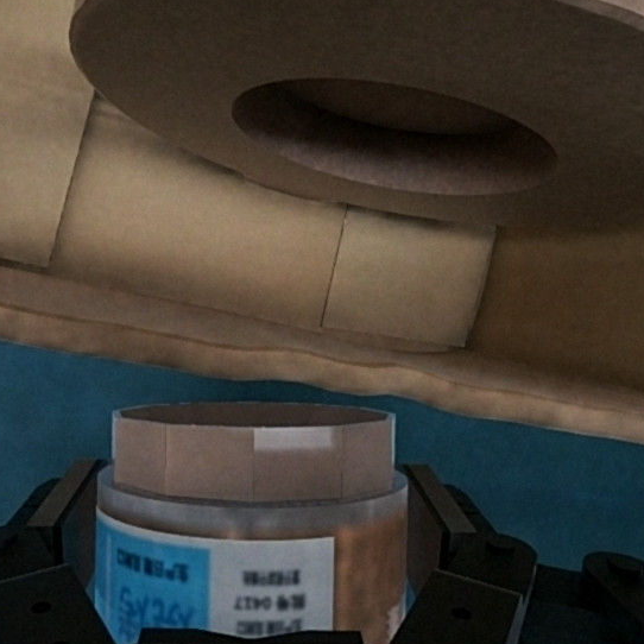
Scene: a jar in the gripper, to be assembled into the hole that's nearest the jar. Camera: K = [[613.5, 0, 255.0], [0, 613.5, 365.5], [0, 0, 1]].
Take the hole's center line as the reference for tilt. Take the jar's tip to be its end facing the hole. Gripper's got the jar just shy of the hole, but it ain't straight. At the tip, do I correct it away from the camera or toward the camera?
Toward
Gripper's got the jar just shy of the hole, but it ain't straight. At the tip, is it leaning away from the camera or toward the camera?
Away
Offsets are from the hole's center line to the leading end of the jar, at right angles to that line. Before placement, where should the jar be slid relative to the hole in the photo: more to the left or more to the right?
It should be slid more to the right.
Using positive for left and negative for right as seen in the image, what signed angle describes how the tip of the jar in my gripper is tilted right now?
12.0°
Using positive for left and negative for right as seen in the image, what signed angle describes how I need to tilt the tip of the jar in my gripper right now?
-12.0°
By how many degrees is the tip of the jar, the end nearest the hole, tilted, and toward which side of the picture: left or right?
12.0° to the left
